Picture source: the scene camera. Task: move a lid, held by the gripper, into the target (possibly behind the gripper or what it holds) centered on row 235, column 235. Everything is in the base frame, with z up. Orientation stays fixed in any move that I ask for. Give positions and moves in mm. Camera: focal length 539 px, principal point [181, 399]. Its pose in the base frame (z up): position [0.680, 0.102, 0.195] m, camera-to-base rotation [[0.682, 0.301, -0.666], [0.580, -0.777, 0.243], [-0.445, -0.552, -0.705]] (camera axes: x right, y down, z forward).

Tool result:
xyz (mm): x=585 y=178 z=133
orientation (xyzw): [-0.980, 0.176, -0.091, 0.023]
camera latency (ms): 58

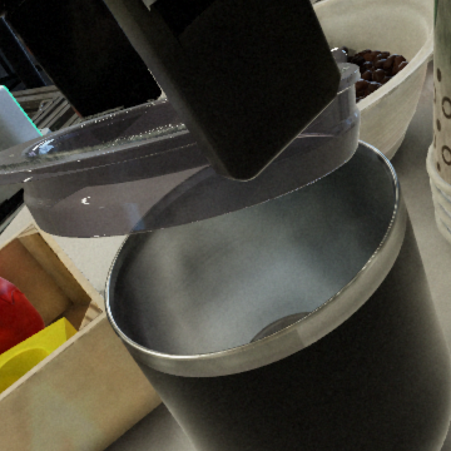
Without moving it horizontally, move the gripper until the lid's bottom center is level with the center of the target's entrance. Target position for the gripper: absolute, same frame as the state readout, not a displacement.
x=585 y=178 z=114
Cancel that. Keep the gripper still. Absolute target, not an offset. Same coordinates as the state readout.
x=585 y=178 z=133
